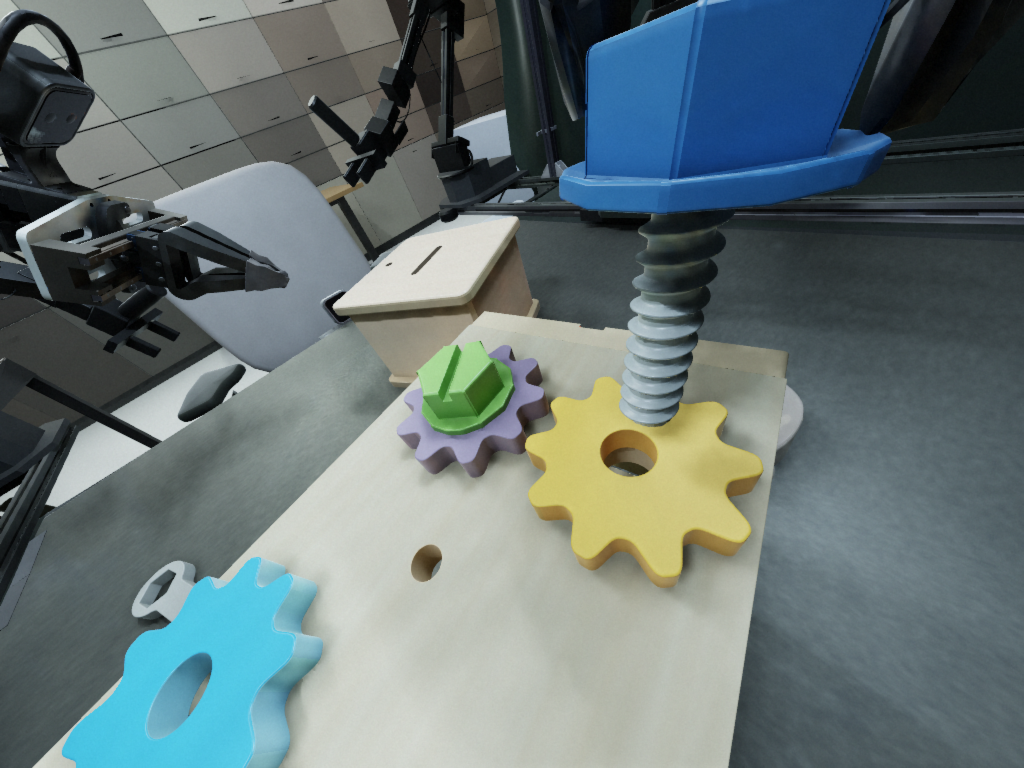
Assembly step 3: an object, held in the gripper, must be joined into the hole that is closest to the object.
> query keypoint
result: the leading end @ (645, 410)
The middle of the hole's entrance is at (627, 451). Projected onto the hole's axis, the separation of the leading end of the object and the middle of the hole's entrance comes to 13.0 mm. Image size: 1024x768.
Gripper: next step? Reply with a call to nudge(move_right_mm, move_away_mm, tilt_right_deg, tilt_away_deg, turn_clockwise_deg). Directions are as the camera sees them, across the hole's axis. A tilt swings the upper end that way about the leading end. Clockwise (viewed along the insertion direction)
nudge(-3.8, -2.7, -6, -7, 0)
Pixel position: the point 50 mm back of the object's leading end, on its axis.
(700, 116)
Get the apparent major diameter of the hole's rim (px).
58 px
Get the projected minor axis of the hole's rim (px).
46 px
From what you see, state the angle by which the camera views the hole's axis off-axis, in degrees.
31°
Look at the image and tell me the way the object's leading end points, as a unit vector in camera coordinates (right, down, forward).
[0.14, 0.76, 0.64]
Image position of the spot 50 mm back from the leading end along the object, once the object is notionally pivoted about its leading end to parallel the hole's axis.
(652, 135)
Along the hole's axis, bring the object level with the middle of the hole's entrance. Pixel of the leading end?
(644, 443)
